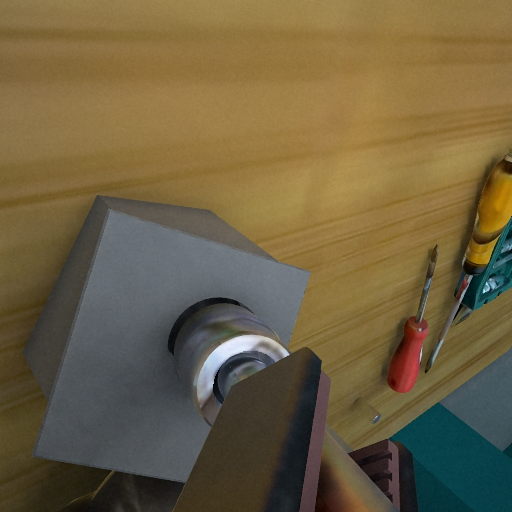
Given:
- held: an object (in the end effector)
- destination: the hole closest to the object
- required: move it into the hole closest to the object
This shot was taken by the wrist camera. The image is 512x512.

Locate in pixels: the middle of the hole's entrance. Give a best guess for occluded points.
[217, 345]
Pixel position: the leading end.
[221, 349]
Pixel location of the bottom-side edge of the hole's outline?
[217, 393]
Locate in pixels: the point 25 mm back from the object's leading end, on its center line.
[238, 372]
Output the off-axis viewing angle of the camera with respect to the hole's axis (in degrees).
18°
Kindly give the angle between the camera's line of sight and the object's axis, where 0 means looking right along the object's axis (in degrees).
18°
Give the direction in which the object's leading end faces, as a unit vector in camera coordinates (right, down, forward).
[-0.26, -0.07, 0.96]
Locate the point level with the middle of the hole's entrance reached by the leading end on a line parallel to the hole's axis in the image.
[221, 349]
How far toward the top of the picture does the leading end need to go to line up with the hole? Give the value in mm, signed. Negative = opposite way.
1
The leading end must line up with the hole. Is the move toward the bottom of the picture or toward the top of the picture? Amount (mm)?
Up, 1 mm
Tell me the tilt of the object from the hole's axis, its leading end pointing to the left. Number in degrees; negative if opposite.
1
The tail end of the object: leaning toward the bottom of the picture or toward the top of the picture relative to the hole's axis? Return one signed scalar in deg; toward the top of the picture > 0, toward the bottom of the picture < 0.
1
